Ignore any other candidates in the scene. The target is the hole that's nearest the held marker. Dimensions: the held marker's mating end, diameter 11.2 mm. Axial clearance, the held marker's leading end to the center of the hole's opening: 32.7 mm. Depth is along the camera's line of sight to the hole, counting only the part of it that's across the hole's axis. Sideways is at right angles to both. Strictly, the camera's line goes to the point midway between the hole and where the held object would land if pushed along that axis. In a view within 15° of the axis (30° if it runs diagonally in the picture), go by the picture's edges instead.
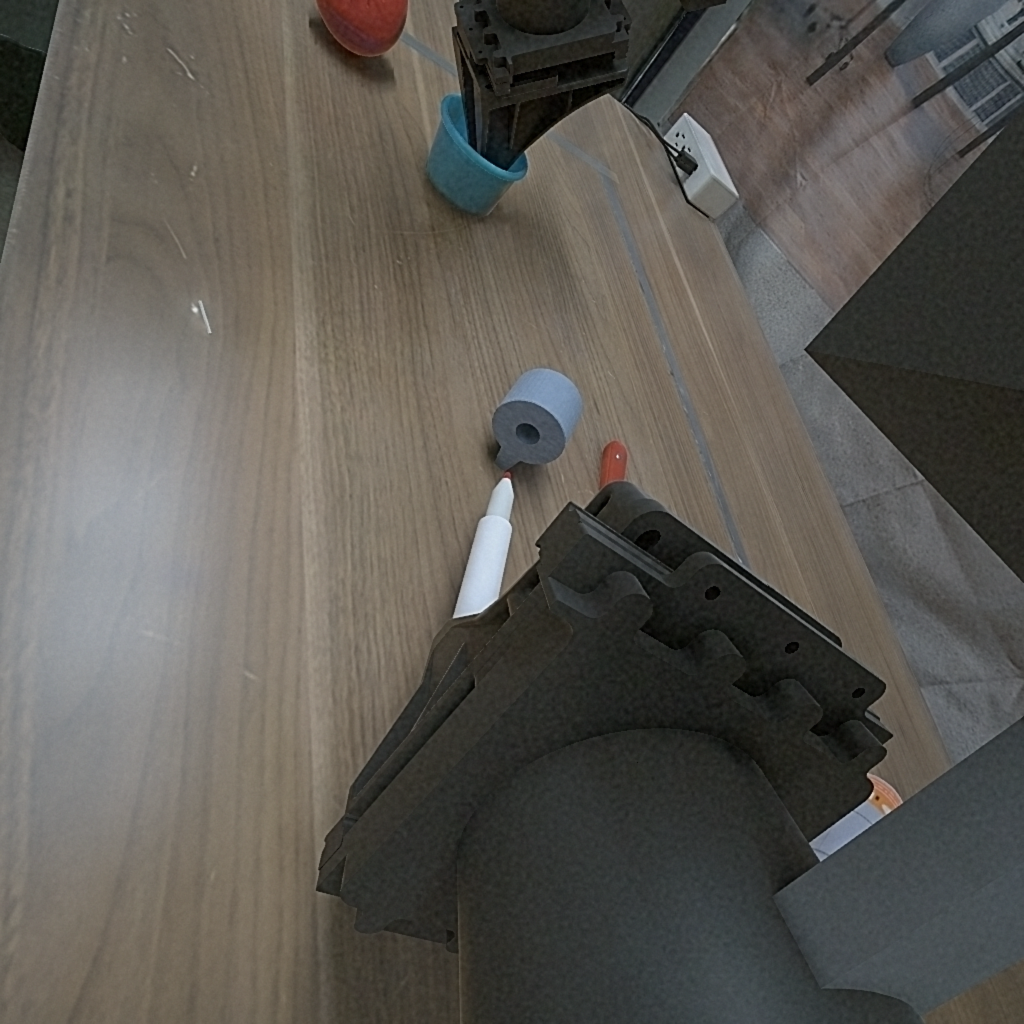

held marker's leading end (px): (508, 472)
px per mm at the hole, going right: 1.8

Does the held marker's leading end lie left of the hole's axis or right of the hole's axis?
right
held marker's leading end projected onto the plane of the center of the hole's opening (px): (530, 435)

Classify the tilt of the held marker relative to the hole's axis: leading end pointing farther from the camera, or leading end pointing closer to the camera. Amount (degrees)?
7° farther

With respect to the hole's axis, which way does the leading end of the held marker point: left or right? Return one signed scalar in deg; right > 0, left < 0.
-12

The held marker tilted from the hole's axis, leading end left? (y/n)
yes
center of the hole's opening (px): (527, 434)
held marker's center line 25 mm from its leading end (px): (500, 506)
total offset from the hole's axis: 2 mm
